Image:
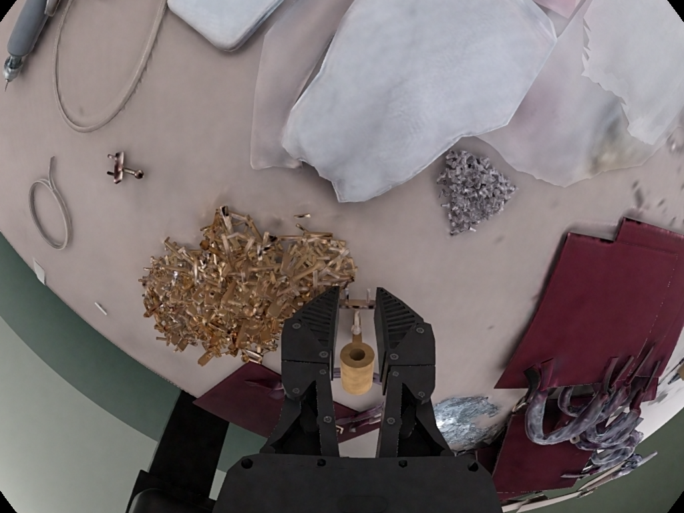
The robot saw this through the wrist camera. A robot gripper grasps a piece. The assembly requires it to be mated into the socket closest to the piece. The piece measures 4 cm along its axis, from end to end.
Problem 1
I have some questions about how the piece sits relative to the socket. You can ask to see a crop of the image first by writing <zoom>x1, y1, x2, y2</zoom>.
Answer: <zoom>310, 290, 410, 390</zoom>
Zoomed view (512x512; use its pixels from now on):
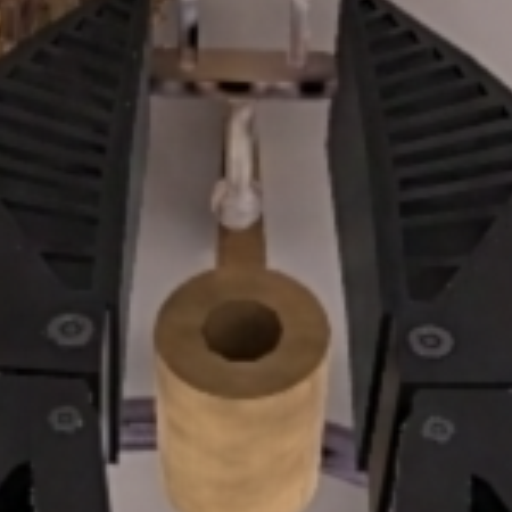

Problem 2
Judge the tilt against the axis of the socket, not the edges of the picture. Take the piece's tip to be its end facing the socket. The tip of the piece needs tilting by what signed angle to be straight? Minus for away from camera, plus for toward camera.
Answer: -6°

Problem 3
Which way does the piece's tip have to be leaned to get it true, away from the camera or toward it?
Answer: Away

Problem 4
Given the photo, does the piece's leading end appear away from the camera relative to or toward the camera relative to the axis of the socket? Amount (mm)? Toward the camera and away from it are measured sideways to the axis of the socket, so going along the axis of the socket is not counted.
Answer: 18.1 mm away

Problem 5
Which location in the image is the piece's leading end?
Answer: [237, 221]

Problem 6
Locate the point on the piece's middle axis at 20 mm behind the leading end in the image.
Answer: [241, 114]

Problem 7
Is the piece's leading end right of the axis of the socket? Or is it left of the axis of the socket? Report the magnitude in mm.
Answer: 1.0 mm left

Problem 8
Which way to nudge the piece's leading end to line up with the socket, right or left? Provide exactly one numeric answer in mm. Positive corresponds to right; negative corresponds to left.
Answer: 1.0

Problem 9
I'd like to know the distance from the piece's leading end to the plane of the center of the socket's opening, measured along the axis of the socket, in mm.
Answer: 3.5

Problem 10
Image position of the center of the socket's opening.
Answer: [242, 330]

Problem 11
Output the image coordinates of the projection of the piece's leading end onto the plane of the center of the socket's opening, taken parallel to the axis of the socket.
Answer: [237, 236]

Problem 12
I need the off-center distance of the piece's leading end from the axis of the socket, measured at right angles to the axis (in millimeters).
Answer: 18.1

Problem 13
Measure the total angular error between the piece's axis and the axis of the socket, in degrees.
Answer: 6
